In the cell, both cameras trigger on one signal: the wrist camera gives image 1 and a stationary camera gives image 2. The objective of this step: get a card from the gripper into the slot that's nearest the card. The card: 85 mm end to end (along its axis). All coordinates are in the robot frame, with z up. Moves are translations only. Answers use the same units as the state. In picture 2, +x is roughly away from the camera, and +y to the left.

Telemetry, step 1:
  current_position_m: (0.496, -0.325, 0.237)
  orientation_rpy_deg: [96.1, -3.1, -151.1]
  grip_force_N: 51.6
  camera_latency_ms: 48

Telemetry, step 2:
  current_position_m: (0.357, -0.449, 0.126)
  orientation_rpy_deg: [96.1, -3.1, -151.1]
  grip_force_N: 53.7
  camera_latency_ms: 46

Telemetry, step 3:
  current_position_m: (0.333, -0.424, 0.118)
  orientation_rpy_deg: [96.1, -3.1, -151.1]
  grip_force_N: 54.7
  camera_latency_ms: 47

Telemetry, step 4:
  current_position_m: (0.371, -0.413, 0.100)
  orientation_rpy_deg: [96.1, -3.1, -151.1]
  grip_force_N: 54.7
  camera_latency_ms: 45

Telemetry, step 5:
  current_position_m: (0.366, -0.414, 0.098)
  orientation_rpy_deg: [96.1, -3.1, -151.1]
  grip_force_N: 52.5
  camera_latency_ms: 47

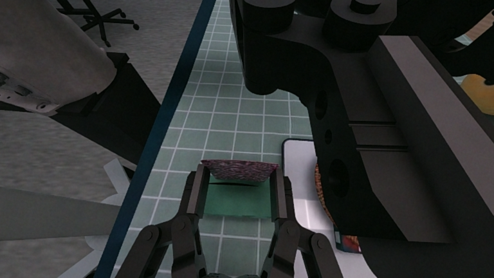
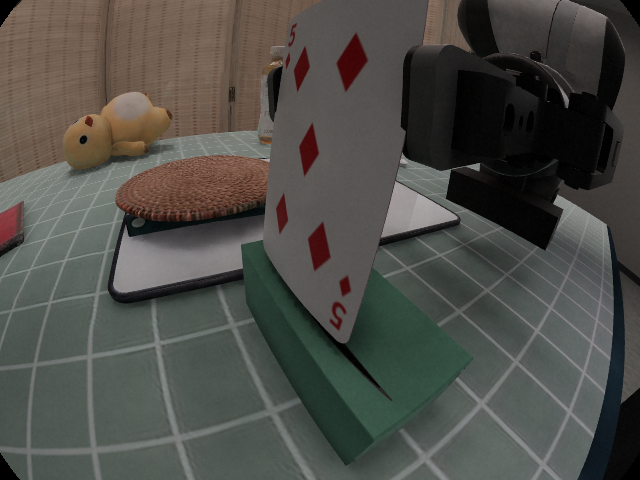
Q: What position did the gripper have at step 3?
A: (0.333, -0.424, 0.118)

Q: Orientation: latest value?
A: [96.1, -3.1, -151.1]

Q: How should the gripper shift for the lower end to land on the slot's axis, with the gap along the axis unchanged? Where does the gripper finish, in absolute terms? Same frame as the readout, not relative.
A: (0.357, -0.423, 0.098)

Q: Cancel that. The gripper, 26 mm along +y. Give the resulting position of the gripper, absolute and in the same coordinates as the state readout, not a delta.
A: (0.366, -0.388, 0.098)
